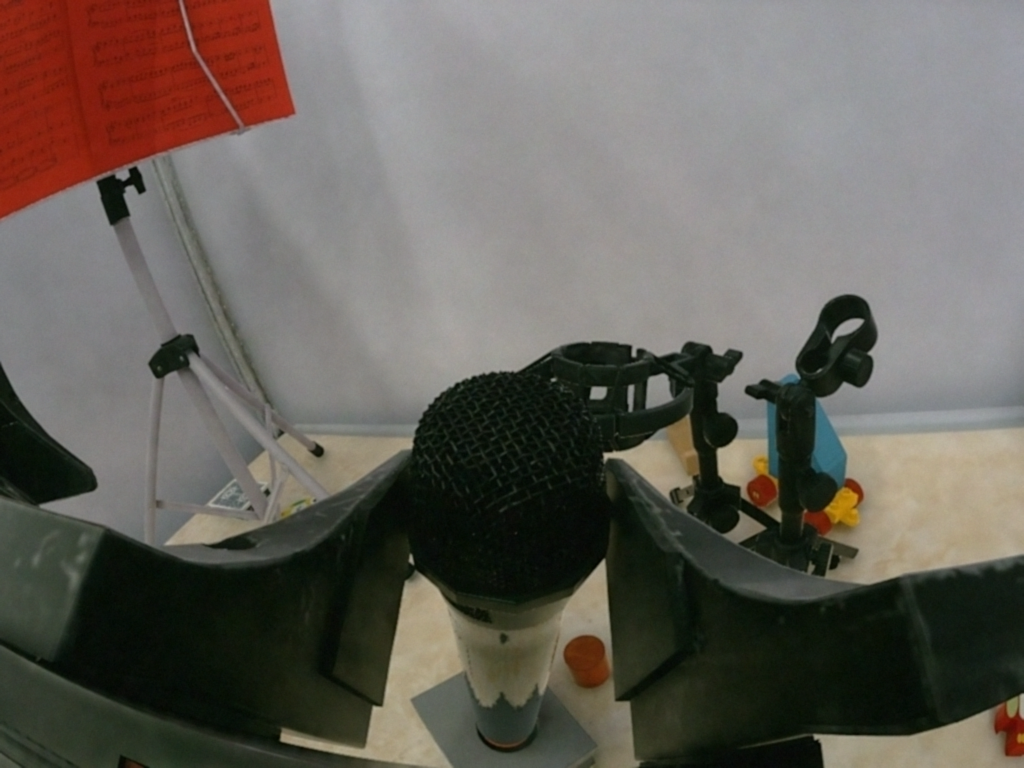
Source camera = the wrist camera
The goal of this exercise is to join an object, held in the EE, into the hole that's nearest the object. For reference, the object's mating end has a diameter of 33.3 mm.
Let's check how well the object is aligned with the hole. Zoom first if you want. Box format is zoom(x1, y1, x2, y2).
zoom(420, 608, 580, 768)
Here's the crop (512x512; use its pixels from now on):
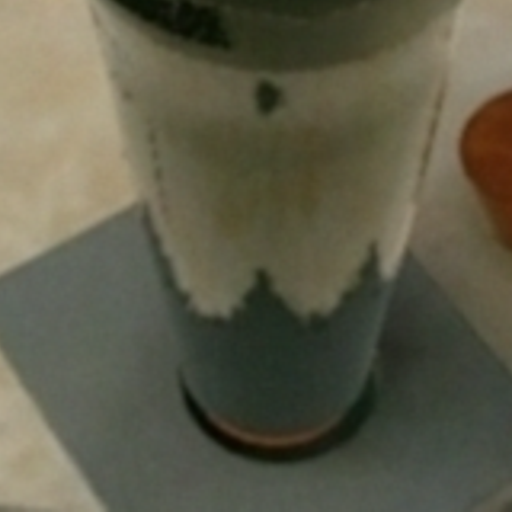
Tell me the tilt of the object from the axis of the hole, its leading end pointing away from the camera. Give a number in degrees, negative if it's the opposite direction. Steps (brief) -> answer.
If it were straight, the object would be seen about 17° from end-on
It's seen about 14° from end-on
Its tail end leans 17 - 14 = 3° closer to the camera, so its leading end points farther from the camera
=> 3
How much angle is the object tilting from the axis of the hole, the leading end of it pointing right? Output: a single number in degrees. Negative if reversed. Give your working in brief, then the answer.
Leading end at (275, 365)
50 mm back along its center line: (275, 292)
If it were straight, that would be at (271, 278)
The difference has a component of 3.4 px right
At about 6.5 px/mm, that's 3.4 / 6.5 = 0.5 mm
Its tail end leans asin(0.5 / 50) = 1° that way, so its leading end points left
=> -1
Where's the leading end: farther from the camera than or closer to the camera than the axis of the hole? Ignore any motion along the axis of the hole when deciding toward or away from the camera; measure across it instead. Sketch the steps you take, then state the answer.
Leading end at (275, 365), hole at (279, 371)
Gap along the axis ≈ 10.0 mm
Pushed straight in, it lands at (275, 379)
Its miss has a component of 7.8 px closer to the camera
Scale that way ≈ 4.87 px/mm
Offset = 7.8 / 4.87 = 1.6 mm
=> Closer
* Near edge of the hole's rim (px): (283, 463)
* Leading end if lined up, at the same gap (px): (279, 357)
